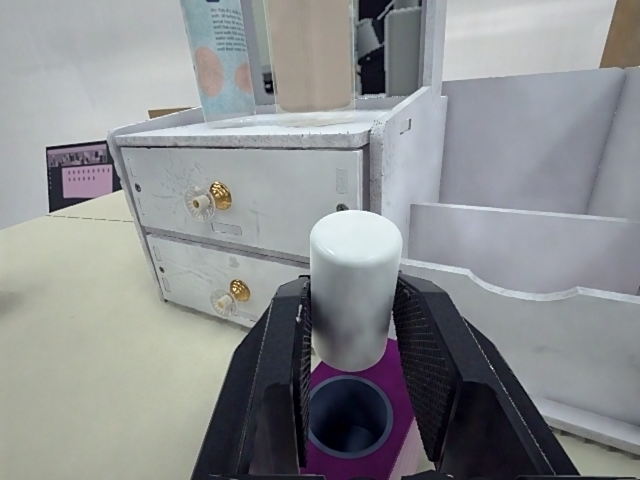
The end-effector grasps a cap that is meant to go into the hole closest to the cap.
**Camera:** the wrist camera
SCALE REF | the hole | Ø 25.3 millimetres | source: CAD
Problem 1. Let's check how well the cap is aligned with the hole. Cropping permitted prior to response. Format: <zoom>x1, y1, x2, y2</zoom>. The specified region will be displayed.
<zoom>170, 110, 540, 480</zoom>
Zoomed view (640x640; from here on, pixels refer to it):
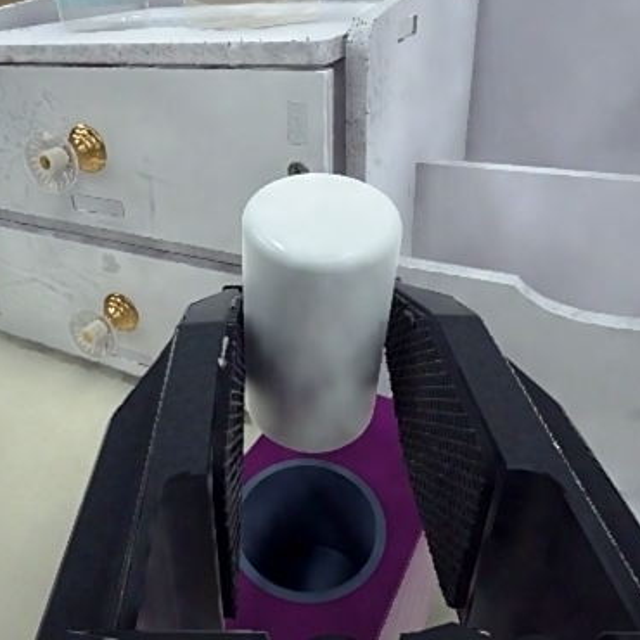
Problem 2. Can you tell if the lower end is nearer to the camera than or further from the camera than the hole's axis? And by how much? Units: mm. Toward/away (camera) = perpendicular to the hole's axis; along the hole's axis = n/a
Further, 12 mm
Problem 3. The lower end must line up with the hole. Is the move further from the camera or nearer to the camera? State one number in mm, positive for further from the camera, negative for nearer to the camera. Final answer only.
-12
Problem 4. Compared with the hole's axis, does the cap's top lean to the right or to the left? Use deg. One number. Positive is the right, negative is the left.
3.9
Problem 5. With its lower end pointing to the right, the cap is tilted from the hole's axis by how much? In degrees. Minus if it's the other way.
-3.9
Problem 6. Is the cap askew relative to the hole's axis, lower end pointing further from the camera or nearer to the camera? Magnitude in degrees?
Further, 11.1 degrees
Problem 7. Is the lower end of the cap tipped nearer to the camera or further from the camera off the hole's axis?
Further
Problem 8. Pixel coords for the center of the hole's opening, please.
[306, 521]
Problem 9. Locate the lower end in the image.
[309, 395]
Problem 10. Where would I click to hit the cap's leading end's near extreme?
[311, 454]
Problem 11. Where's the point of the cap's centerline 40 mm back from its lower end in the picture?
[321, 223]
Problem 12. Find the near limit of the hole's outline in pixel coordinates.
[309, 592]
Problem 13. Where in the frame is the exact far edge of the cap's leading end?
[307, 346]
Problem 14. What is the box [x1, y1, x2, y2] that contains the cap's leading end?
[245, 346, 374, 454]
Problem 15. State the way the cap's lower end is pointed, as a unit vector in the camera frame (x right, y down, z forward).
[0.01, 0.81, 0.59]
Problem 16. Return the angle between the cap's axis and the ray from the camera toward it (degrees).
36.9 degrees
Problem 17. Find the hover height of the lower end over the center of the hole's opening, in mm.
19 mm
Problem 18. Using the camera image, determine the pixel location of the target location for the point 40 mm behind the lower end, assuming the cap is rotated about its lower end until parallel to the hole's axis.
[300, 198]
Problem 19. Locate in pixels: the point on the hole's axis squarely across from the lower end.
[302, 445]
